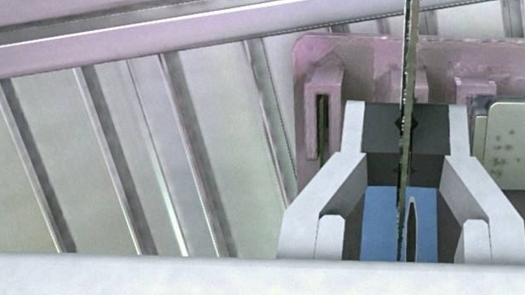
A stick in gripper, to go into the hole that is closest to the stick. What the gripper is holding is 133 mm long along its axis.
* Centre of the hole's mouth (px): (411, 237)
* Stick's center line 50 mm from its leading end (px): (404, 150)
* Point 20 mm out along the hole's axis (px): (412, 216)
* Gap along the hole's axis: 27 mm
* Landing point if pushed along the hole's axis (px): (398, 248)
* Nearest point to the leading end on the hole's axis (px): (413, 208)
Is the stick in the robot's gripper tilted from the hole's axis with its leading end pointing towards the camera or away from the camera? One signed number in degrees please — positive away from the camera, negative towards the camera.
1
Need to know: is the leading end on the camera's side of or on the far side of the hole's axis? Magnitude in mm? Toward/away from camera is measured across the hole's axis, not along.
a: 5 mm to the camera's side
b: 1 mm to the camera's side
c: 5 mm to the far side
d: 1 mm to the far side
a
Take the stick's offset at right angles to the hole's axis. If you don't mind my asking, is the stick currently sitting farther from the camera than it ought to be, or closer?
closer
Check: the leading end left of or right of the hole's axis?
Left
